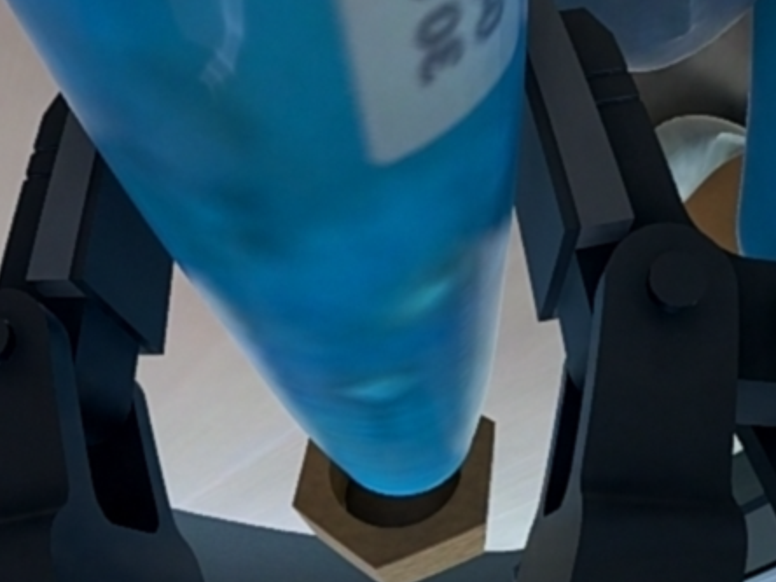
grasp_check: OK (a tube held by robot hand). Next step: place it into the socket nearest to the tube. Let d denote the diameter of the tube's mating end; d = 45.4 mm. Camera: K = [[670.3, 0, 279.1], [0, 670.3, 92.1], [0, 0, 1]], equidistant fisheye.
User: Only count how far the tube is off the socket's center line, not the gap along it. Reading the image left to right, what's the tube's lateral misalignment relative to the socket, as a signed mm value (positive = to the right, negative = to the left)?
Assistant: +5.9 mm

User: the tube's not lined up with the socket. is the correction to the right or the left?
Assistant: to the left

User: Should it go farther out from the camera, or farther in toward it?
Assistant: Farther out from the camera, 5.7 mm.

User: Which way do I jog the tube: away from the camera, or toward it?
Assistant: away

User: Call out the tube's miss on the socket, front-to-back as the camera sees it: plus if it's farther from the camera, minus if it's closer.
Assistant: -5.7 mm

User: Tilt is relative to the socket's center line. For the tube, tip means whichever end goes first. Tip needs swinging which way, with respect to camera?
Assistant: Toward the camera.

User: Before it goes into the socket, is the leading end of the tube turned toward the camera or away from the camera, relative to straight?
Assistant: away

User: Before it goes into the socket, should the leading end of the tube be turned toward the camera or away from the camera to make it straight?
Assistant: toward
